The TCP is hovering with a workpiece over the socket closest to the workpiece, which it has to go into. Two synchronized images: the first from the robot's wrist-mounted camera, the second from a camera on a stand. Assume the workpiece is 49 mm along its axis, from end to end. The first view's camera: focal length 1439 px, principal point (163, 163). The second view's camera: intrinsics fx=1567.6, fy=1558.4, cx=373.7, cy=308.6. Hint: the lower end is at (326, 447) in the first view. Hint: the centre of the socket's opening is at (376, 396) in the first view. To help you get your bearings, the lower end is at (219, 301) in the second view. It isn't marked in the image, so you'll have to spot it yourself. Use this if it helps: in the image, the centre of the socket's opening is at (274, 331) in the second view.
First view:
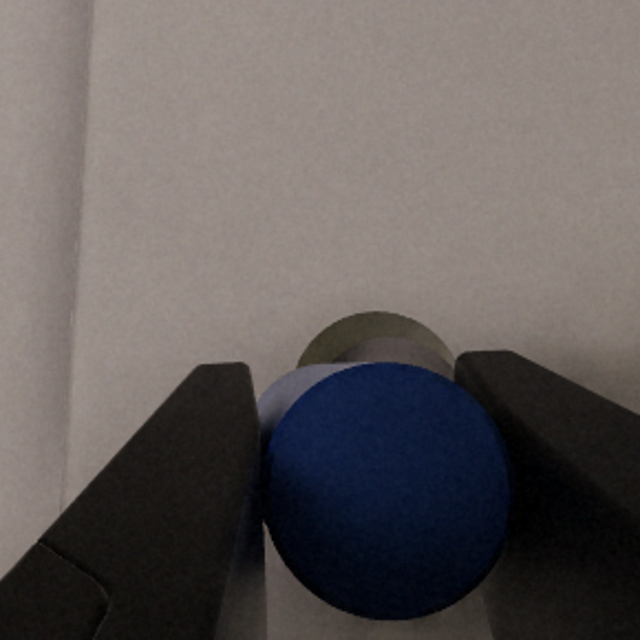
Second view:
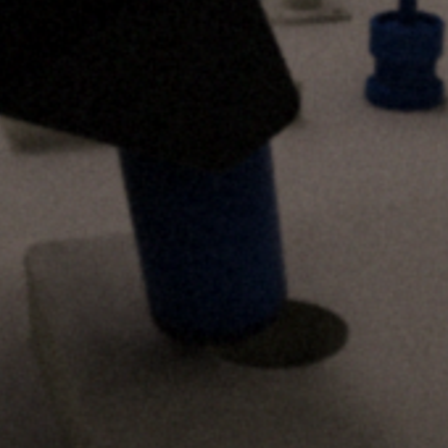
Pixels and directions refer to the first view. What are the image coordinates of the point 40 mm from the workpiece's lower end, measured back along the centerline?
(373, 479)
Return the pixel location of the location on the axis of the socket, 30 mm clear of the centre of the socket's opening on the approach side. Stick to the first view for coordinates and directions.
(336, 341)
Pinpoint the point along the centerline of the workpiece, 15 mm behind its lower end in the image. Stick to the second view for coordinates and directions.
(202, 198)
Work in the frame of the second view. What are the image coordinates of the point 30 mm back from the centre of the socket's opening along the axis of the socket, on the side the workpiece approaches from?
(274, 81)
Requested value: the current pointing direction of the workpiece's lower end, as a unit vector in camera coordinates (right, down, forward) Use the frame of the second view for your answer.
[0.05, 0.74, 0.67]
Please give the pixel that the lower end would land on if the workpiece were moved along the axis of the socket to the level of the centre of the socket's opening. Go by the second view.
(219, 319)
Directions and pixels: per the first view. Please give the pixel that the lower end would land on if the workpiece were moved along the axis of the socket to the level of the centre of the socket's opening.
(330, 450)
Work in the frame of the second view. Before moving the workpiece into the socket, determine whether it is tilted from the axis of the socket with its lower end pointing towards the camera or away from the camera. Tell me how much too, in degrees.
away, 14.5°
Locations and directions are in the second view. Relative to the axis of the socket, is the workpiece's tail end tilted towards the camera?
yes
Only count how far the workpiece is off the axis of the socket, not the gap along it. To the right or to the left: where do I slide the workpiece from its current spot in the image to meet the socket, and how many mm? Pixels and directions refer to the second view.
To the right, 6.3 mm
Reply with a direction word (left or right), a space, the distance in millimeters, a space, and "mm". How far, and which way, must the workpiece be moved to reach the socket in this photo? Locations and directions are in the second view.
right 6.3 mm
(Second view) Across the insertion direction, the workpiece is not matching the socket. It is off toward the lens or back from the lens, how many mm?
Back from the lens, 3.0 mm.
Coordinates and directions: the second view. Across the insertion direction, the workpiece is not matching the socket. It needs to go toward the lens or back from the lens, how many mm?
Toward the lens, 3.0 mm.
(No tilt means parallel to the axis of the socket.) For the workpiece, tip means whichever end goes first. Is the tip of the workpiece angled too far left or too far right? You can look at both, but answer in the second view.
Too far right
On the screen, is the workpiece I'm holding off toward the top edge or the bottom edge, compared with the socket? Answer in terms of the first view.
bottom
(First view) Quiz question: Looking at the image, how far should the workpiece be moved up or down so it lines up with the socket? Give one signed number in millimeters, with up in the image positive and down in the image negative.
+5.1 mm
